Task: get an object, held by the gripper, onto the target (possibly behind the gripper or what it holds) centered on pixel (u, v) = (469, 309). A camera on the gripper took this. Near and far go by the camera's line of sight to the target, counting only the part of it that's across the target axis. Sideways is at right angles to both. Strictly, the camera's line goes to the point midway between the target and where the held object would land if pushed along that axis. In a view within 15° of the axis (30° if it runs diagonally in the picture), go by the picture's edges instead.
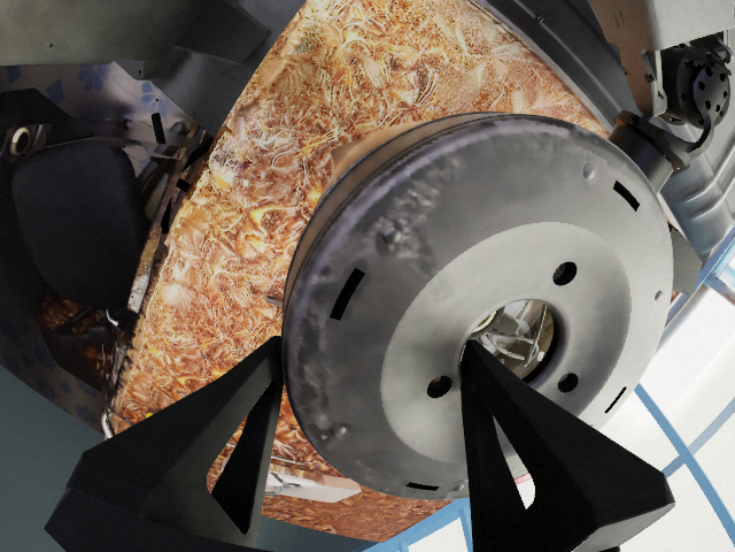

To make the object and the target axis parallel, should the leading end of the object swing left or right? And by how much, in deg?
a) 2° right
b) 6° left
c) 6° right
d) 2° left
c
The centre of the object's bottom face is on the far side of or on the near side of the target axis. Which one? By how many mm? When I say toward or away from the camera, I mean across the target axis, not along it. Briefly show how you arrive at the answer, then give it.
Leading end at [488, 322], target at [469, 309]
Gap along the axis ≈ 17.5 mm
Pushed straight on, it lands at [475, 298]
Its miss has a component of 6.4 px to the near side
Scale that way ≈ 1.86 px/mm
Offset = 6.4 / 1.86 = 3.4 mm
=> near side, 3.4 mm
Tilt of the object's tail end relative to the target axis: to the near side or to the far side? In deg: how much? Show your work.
If it were straight, the object would be seen about 41° from end-on
It's seen about 39° from end-on
Its tail end leans 41 - 39 = 2° to the near side, so its leading end points to the far side
=> near side, 2°
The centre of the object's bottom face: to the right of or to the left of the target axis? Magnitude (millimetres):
right, 4.2 mm
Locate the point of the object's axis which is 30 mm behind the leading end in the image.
[524, 366]
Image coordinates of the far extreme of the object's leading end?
[538, 422]
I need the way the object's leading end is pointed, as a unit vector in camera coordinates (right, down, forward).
[-0.12, -0.37, 0.92]
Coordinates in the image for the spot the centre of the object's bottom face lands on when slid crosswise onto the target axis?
[482, 333]
